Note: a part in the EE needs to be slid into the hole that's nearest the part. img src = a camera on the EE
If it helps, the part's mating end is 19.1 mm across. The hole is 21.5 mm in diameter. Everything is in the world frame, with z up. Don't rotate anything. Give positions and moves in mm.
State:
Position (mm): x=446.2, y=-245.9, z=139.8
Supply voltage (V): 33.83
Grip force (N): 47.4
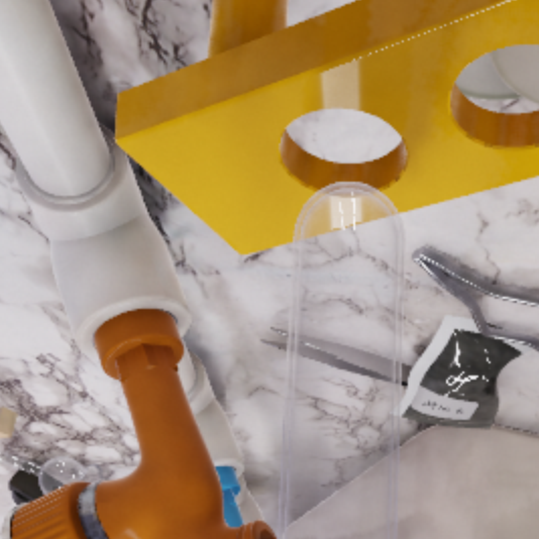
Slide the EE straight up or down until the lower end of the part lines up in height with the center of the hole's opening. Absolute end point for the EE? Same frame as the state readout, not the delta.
x=446.2, y=-245.9, z=135.1
